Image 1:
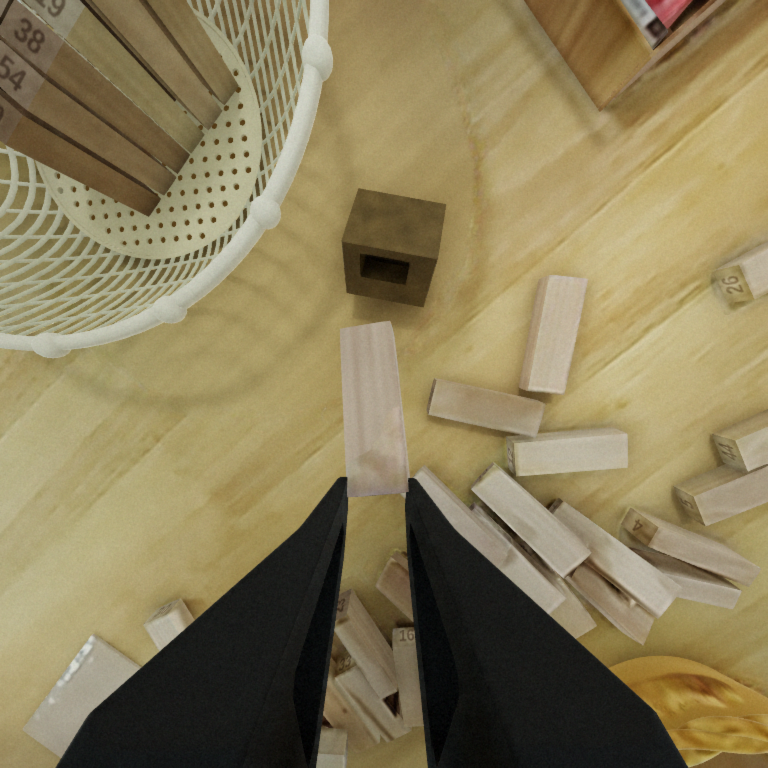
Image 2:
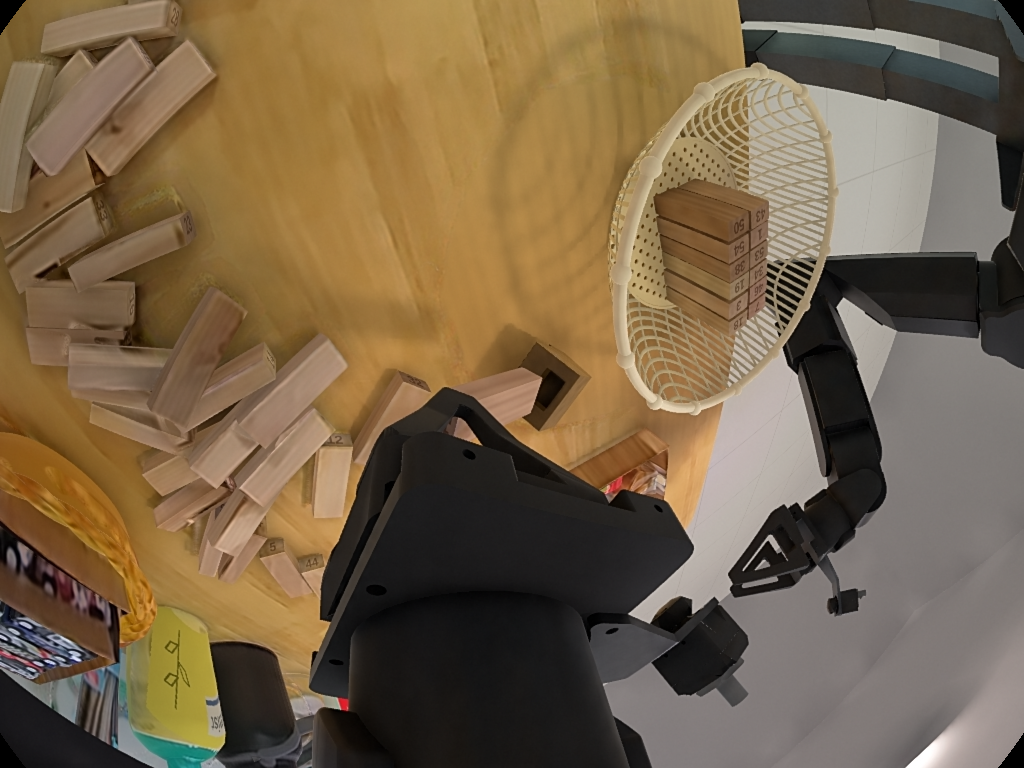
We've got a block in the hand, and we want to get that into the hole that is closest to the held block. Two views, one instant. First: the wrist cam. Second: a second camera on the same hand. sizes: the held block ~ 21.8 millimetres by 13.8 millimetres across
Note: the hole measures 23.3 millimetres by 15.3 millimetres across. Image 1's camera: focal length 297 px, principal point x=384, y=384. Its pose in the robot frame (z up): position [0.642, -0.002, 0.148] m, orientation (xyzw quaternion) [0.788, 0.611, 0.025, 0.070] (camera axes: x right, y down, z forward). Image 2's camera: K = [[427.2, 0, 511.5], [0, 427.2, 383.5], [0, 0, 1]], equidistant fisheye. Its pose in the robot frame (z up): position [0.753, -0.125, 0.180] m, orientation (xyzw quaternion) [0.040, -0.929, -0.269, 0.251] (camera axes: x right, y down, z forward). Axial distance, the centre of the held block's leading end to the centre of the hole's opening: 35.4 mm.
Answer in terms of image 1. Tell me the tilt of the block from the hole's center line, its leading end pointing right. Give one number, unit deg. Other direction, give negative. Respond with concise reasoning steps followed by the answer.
Leading end at x=368, y=331
50 mm back along its center line: x=377, y=449
If it were straight, that would be at x=340, y=446
The difference has a component of 36.7 px right
At about 2.68 px/mm, that's 36.7 / 2.68 = 13.7 mm
Its rear end leans asin(13.7 / 50) = 16° that way, so its leading end points left
Final answer: -16

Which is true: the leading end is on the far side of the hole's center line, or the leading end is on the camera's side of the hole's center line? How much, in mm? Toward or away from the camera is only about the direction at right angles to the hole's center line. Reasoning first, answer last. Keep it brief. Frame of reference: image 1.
Image 1: leading end at x=368, y=331, hole at x=383, y=269
Image 2: leading end at x=526, y=390, hole at x=545, y=389
Let g be the gap along the axis, d the offset away from image 1's camera, and s the offset to the right in image 1
s ≈ -0.4 mm
In image 1 it looks 25.8 mm out along the axis: 0.74 g + 0.68 d = 25.8
In image 2 it looks 0.0 mm across the axis (down is positive): -0.72 d + 0.69 s = 0.0
Solving: g = 35.2 mm, d = -0.4 mm
Final answer: camera's side, 0.4 mm

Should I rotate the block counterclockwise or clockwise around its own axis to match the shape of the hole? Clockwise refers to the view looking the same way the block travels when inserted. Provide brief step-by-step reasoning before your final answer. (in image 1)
Across its leading end, its midline runs from x=344, y=335 to x=392, y=327
Matched to the hole, that would run from x=343, y=333 to x=392, y=330
So it's rolled about 12° counterclockwise
Final answer: clockwise

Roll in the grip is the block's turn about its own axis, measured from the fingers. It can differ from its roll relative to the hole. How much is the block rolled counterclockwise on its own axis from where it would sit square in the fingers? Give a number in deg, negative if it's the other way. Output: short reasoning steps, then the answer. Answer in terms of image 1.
Across its leading end, its midline runs from x=344, y=335 to x=392, y=327
Square in the fingers, that would run from x=343, y=333 to x=392, y=330
So it's rolled about 11° counterclockwise
Final answer: +11

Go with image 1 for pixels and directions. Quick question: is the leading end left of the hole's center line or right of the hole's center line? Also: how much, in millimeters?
left, 0.4 mm
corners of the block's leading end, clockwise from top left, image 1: x=339, y=328, x=390, y=319, x=394, y=335, x=348, y=342
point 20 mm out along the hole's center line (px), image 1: x=375, y=303
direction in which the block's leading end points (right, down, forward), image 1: [-0.09, -0.94, 0.32]
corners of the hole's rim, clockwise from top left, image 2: x=547, y=367, x=566, y=382, x=543, y=412, x=525, y=396
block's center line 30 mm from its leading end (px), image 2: x=493, y=402
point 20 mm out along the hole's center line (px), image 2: x=534, y=389
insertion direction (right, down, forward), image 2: [0.38, 0.00, 0.93]
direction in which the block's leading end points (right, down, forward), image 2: [0.55, -0.18, 0.82]
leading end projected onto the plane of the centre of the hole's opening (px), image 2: x=546, y=389
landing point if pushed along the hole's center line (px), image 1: x=383, y=269

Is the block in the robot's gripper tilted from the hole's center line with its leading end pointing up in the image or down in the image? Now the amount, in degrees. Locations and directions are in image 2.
up, 10 degrees

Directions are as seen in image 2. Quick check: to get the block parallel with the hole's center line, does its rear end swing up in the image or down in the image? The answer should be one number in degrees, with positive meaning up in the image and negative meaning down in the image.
+10
